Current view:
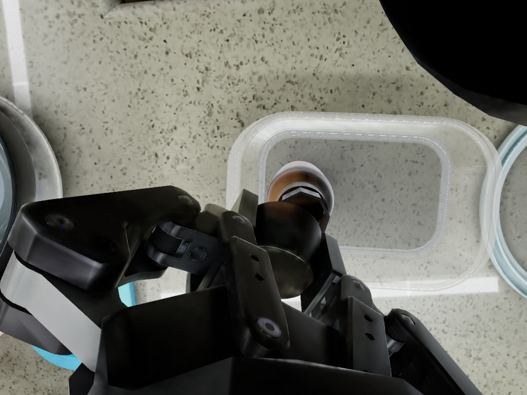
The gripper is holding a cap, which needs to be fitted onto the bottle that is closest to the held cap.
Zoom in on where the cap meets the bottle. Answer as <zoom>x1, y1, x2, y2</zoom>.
<zoom>220, 110, 390, 280</zoom>
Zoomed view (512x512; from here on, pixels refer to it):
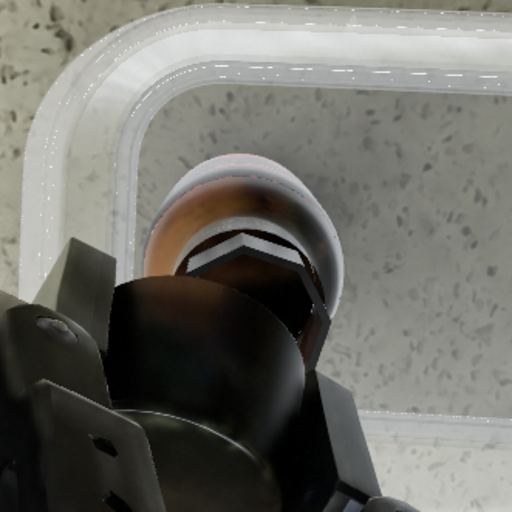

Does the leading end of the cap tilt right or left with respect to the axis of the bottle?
right

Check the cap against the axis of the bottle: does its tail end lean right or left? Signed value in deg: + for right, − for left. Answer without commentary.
-9.8

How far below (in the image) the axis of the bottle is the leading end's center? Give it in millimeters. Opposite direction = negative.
-1

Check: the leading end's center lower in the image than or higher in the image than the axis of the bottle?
higher

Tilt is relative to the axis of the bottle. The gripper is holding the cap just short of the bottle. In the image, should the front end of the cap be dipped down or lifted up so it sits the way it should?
down

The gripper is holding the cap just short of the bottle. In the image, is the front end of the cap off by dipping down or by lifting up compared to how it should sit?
up

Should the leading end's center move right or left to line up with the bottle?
right

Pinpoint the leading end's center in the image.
x=189, y=362

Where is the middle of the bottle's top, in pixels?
x=248, y=327

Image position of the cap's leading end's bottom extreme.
x=202, y=442

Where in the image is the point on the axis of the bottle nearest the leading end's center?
x=252, y=372

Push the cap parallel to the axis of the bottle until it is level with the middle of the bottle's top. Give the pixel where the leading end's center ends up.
x=195, y=319

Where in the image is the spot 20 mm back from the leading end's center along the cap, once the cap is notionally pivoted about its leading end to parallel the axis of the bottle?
x=184, y=393
